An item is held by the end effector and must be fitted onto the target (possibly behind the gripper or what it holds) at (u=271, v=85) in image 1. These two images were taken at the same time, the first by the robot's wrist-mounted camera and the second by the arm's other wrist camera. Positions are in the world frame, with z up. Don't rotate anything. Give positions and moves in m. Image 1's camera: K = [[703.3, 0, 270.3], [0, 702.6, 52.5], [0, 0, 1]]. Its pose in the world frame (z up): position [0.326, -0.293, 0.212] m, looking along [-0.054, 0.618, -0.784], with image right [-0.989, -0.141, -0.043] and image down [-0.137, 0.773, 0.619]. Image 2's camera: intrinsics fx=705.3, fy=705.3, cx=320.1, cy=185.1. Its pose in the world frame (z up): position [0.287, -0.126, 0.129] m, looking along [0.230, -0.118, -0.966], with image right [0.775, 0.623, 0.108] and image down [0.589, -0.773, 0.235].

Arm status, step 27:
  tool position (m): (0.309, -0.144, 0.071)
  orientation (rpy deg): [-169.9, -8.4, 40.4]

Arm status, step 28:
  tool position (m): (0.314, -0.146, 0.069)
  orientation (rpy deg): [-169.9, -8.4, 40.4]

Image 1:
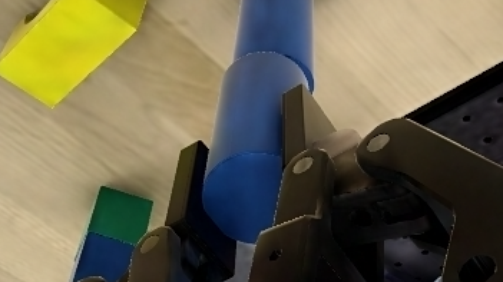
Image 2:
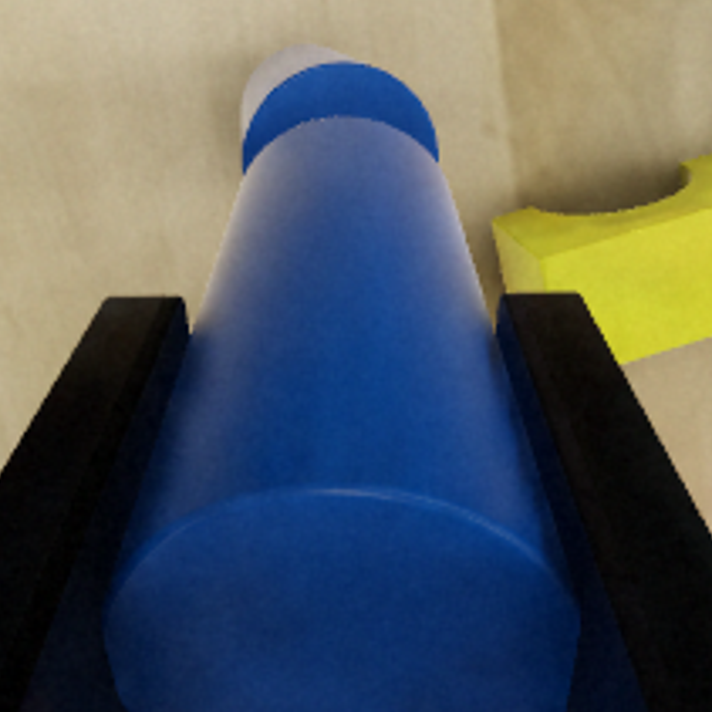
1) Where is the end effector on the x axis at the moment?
0.314 m
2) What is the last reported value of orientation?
[-169.9, -8.4, 40.4]
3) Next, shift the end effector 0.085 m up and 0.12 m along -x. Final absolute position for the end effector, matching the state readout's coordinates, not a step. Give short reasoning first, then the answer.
Now at (0.314, -0.146, 0.069)
Move by (-0.120, 0.000, 0.085)
x: 0.314 - 0.120 = 0.194
y: -0.146 + 0.000 = -0.146
z: 0.069 + 0.085 = 0.154
Final answer: (0.194, -0.146, 0.154)
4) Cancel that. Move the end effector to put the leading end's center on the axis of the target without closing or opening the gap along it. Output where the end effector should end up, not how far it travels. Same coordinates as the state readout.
(0.311, -0.141, 0.069)
